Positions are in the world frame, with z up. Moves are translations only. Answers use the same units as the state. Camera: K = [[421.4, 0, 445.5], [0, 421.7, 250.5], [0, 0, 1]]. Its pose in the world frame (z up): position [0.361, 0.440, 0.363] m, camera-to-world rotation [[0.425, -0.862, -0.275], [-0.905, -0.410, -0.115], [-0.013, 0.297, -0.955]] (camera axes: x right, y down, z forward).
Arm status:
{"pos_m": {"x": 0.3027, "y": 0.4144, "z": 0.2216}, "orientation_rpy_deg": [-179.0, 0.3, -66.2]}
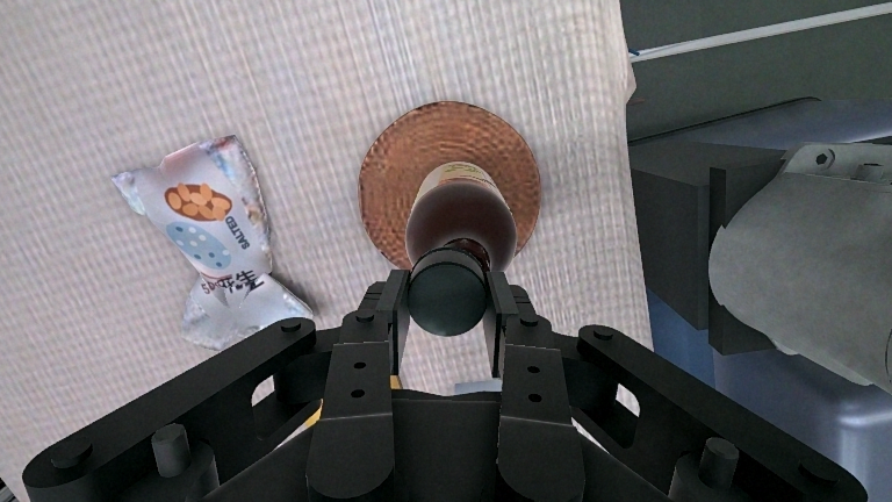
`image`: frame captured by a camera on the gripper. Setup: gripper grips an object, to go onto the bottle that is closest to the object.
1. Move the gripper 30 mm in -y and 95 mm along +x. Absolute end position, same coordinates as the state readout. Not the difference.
{"x": 0.3977, "y": 0.3844, "z": 0.2216}
